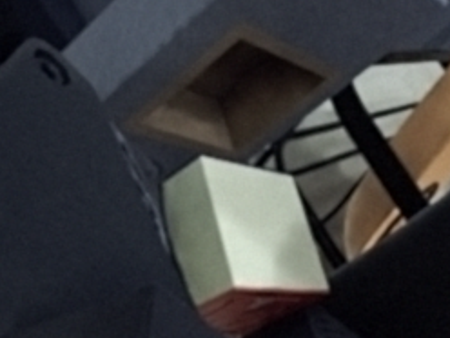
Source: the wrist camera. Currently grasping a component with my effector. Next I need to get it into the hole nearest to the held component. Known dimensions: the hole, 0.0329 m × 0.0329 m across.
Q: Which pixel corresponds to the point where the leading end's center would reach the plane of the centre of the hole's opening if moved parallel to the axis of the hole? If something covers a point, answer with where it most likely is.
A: [184, 130]
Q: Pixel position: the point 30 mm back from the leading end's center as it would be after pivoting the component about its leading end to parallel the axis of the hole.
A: [244, 313]
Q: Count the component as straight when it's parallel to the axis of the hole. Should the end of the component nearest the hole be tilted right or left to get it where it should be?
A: left
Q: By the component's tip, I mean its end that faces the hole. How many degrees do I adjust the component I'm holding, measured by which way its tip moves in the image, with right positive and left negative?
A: -3°
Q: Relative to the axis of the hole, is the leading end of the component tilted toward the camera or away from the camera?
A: toward
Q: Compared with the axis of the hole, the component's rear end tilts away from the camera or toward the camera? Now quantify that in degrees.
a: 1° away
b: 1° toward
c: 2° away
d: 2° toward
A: c
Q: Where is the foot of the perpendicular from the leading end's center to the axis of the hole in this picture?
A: [260, 163]
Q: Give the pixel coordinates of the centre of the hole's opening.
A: [236, 100]
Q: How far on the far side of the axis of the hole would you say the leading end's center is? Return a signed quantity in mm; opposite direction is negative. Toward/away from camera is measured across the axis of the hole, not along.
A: 5.2
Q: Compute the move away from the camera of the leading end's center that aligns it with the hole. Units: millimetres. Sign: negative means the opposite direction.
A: -5.2
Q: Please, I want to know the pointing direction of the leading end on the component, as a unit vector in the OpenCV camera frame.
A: [-0.24, -0.73, 0.64]
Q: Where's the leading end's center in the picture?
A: [204, 193]
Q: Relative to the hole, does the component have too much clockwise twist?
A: No.
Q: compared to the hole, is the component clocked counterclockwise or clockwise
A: counterclockwise
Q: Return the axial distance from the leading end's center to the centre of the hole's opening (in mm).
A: 17.7 mm
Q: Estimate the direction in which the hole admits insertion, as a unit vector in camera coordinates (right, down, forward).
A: [-0.29, -0.69, 0.66]
